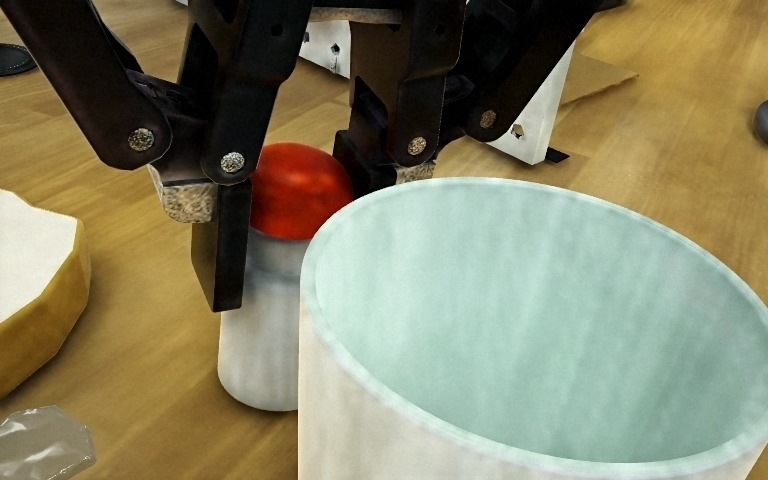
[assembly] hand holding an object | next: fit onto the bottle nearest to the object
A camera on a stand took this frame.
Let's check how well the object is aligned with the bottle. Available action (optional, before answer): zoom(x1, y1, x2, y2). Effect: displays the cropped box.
zoom(170, 120, 340, 290)
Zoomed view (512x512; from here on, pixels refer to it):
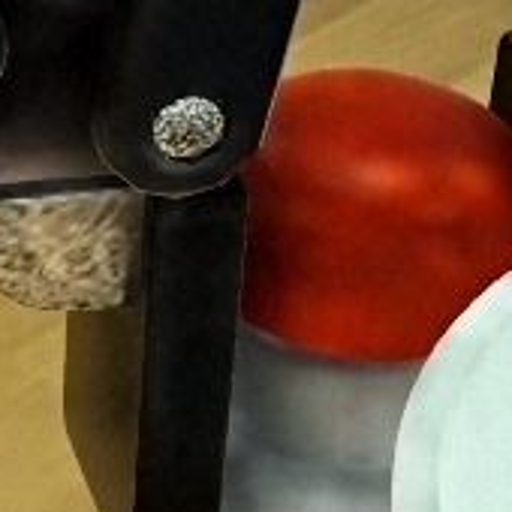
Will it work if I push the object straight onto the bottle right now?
No. Swing the object's rear end 5° left and 7° farther from the camera, pivoting on its lower end. Move the object 0.6 mm left and 2.3 mm farther from the camera. Then push it straight on.
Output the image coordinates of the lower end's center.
(365, 248)
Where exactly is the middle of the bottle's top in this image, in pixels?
(355, 296)
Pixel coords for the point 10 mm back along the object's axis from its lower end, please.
(382, 147)
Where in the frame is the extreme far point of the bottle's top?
(359, 232)
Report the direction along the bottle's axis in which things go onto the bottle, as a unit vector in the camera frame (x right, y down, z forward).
[-0.12, 0.85, 0.52]
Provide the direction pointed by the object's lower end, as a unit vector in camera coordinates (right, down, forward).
[-0.20, 0.76, 0.61]
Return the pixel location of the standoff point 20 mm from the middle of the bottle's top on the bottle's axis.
(367, 78)
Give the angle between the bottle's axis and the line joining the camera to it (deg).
60°
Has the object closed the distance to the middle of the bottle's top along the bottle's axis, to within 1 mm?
no
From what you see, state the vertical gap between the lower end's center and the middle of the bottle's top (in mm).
6.0 mm
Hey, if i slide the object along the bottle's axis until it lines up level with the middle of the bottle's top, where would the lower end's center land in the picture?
(362, 311)
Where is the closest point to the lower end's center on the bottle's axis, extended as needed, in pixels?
(358, 233)
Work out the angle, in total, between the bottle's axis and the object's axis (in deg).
9°
